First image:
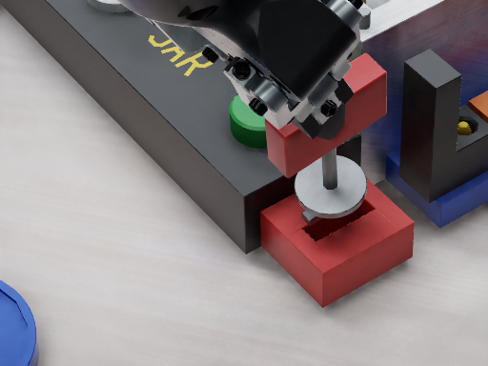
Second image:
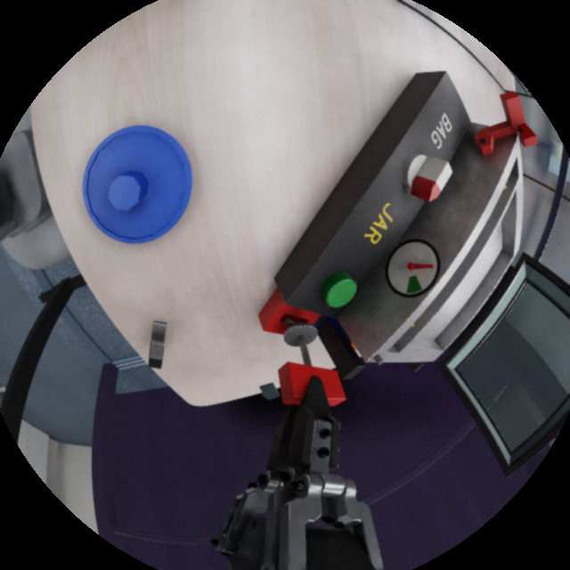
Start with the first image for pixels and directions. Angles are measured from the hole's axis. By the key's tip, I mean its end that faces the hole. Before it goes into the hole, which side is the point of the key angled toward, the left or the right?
It's angled toward the right.

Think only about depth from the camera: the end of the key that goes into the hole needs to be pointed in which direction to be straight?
Toward the camera

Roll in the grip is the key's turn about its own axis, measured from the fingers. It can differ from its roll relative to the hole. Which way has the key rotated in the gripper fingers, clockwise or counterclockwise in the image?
Clockwise

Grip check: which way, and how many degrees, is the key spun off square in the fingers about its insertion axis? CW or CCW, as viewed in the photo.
CW 6°

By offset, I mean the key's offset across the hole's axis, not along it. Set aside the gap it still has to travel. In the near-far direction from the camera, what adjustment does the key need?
Move it nearer the camera.

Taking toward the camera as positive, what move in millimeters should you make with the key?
1.0 mm

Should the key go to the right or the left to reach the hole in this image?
The right

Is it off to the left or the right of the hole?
left
